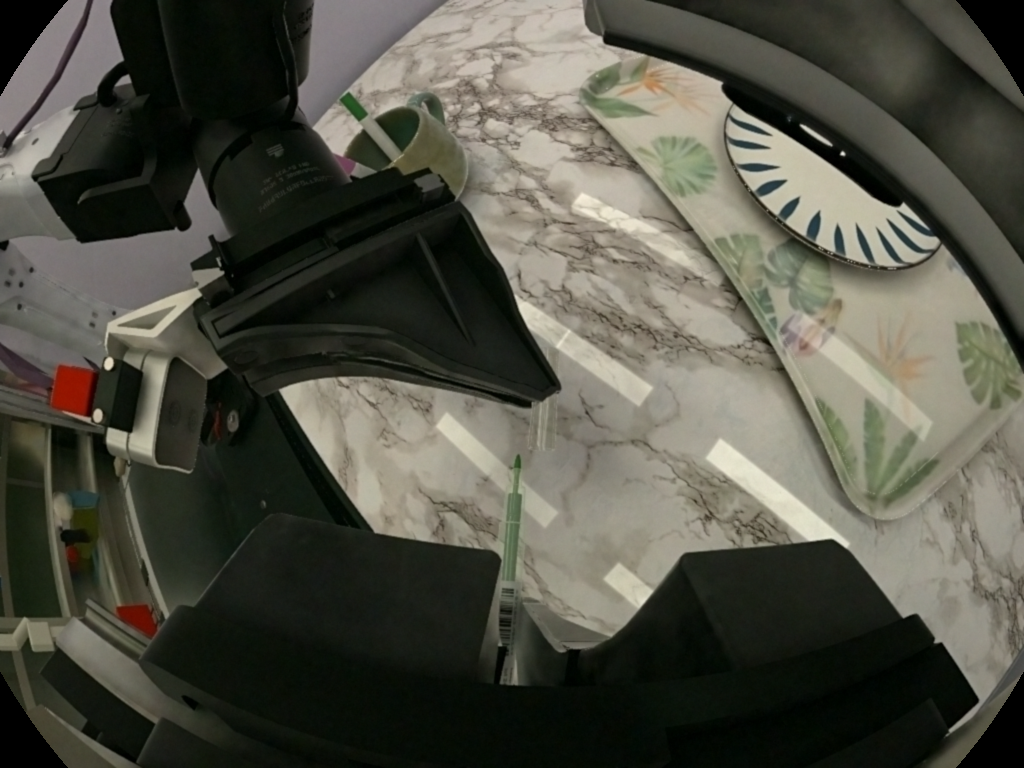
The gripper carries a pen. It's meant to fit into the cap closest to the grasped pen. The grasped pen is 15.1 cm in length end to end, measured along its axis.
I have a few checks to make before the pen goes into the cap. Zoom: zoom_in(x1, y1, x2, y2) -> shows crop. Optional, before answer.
zoom_in(450, 410, 570, 530)
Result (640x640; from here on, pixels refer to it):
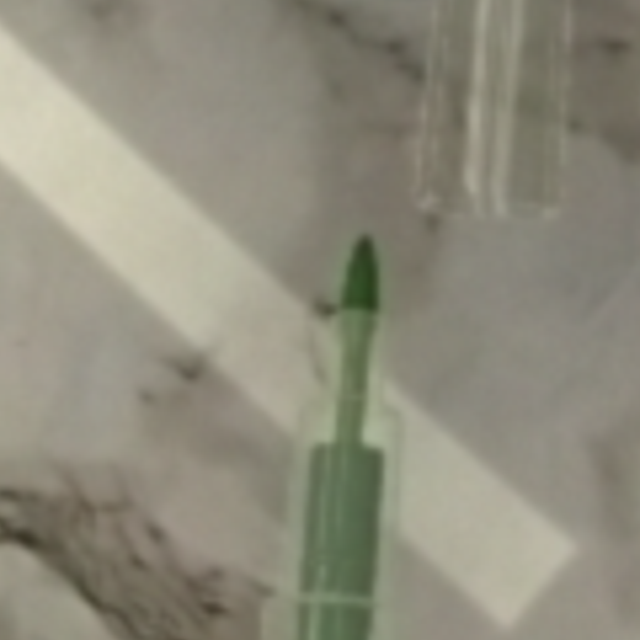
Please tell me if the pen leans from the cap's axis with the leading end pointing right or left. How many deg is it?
Left, 1 degree
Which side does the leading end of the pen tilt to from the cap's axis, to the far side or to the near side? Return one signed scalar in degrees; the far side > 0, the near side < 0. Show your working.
If it were straight, the pen would be seen about 82° from end-on
It's seen about 72° from end-on
Its rear end leans 82 - 72 = 10° to the near side, so its leading end points to the far side
=> 10
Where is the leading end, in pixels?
(365,234)
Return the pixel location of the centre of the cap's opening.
(486,208)
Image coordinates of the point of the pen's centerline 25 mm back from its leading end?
(338,576)
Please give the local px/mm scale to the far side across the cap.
2.1
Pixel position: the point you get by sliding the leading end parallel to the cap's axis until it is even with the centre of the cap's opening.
(368,199)
